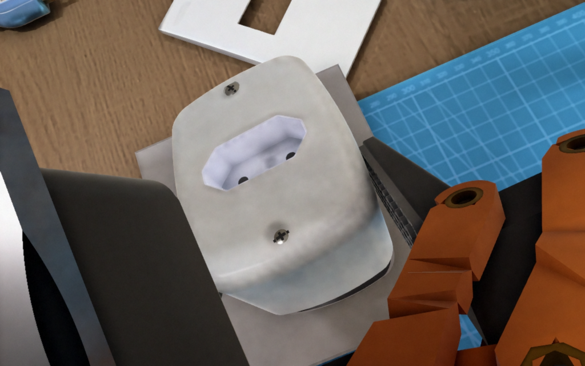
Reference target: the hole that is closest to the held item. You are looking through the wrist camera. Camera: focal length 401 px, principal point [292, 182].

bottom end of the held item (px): [301, 211]
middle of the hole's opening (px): [305, 213]
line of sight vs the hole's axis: 12°
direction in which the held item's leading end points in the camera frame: [0.35, 0.46, 0.81]
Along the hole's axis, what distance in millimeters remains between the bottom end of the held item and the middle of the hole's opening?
Hard to tell when looking along the axis: probably 3 to 22 mm. A side view would settle it.
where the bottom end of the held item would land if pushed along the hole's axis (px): [305, 216]
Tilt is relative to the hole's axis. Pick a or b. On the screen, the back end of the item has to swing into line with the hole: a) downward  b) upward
a
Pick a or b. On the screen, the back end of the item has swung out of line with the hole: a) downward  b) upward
b
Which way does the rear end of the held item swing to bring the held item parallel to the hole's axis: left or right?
right
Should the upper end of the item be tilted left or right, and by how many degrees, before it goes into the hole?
Right, 13 degrees
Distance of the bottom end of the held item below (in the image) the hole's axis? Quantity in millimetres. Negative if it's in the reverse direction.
1.6
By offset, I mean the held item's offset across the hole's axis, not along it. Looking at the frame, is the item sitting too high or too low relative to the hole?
Too low
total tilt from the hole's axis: 19°
